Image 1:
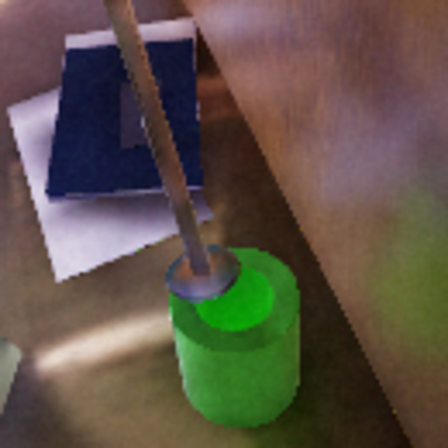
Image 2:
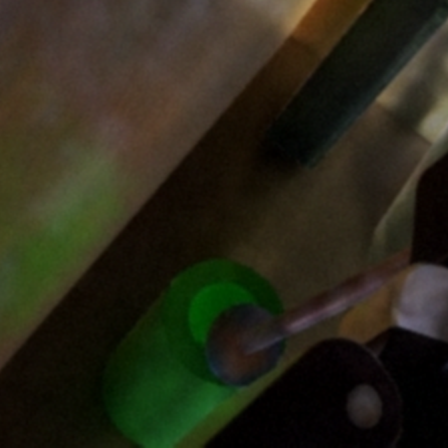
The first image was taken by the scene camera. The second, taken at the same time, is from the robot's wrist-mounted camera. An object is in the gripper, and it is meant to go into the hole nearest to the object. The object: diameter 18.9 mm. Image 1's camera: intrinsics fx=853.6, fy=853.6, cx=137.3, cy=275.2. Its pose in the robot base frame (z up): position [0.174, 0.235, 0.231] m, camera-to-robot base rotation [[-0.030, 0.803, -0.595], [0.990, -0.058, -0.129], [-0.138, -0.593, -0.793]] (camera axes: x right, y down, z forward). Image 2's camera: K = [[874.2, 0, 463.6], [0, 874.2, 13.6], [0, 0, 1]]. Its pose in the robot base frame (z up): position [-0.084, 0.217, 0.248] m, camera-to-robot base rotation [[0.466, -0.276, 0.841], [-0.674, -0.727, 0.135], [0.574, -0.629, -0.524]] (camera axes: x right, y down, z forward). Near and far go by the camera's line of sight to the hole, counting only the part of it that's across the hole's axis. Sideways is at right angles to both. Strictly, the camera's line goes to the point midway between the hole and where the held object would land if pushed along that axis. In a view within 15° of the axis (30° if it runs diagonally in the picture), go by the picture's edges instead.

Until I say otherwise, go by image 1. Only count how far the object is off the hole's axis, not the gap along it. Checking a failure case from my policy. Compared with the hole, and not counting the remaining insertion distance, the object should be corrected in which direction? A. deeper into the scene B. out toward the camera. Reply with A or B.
B
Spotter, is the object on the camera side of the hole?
No
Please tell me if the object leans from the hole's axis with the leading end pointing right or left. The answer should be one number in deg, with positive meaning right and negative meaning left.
8
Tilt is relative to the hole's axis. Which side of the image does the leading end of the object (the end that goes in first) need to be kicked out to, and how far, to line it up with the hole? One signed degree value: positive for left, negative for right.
8°
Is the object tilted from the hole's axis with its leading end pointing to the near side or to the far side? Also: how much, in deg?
near side, 11 deg
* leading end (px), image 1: [203, 275]
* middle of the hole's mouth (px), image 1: [233, 297]
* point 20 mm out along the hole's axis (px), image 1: [229, 248]
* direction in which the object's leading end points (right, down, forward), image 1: [0.27, 0.71, 0.65]
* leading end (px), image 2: [242, 345]
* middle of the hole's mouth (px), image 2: [227, 320]
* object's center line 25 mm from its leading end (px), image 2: [288, 322]
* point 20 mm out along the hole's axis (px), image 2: [264, 282]
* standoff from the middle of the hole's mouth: 4.4 mm
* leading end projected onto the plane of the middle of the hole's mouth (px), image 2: [234, 352]
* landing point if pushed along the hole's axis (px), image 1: [205, 285]
